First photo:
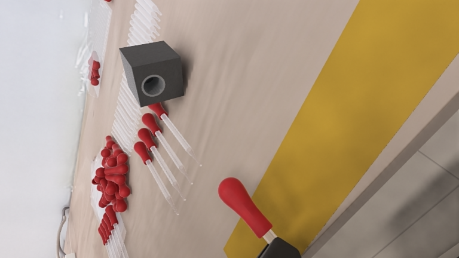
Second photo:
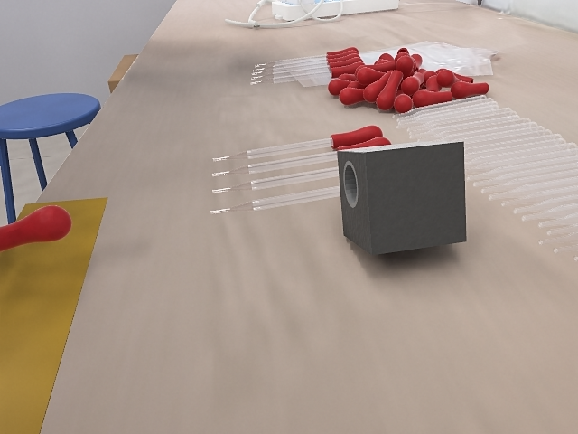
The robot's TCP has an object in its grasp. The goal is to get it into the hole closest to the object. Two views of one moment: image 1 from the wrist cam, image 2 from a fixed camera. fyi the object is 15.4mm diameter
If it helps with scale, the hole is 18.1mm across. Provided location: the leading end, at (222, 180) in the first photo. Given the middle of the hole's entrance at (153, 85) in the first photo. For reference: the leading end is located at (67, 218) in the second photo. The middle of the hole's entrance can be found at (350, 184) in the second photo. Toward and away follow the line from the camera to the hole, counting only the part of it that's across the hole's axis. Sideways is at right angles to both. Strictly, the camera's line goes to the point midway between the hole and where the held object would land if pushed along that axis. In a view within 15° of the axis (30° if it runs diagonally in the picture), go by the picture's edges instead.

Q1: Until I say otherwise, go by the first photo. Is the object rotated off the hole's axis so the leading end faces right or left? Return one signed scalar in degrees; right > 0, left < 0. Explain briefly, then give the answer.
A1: Leading end at (222, 180)
30 mm back along its center line: (256, 221)
If it were straight, that would be at (251, 220)
The difference has a component of 4.0 px right
At about 1.88 px/mm, that's 4.0 / 1.88 = 2.1 mm
Its rear end leans asin(2.1 / 30) = 4° that way, so its leading end points left
Answer: -4

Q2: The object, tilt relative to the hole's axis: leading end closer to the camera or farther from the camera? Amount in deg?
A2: Closer, 21 deg
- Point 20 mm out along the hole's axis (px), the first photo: (161, 96)
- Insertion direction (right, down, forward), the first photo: [-0.52, -0.56, 0.65]
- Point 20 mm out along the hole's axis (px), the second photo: (308, 189)
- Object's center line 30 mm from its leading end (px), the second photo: (9, 236)
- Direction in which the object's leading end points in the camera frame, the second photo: [0.94, -0.27, -0.20]
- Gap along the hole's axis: 125.9 mm
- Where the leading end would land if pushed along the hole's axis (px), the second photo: (350, 184)
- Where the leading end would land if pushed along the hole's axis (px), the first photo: (153, 86)
